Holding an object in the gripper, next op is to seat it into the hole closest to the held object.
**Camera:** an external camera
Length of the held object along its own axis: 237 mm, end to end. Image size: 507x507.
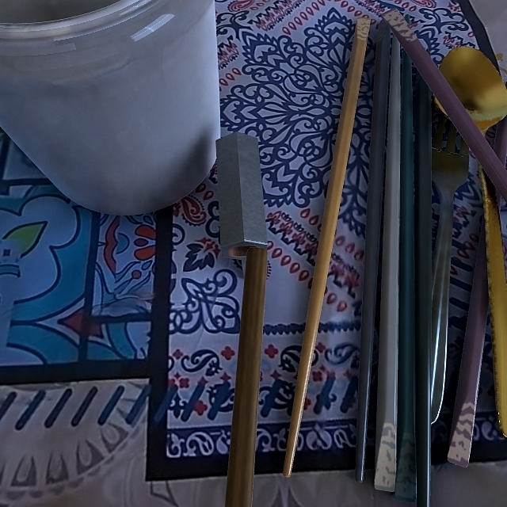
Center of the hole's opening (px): [244, 251]
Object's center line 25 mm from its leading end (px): [251, 323]
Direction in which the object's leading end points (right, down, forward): [0.07, -0.90, 0.43]
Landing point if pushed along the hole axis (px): [256, 241]
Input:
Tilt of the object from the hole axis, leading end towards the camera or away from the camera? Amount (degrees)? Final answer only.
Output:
5° away
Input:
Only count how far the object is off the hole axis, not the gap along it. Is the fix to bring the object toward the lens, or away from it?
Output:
Away from the lens, 8.0 mm.
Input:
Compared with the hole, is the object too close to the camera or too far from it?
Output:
Too close
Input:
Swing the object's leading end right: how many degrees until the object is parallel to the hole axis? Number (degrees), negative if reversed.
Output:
-8
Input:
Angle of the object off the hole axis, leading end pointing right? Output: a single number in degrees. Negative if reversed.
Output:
8
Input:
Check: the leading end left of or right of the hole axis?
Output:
Right
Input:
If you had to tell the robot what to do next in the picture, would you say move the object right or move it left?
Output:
I'd say move it left.
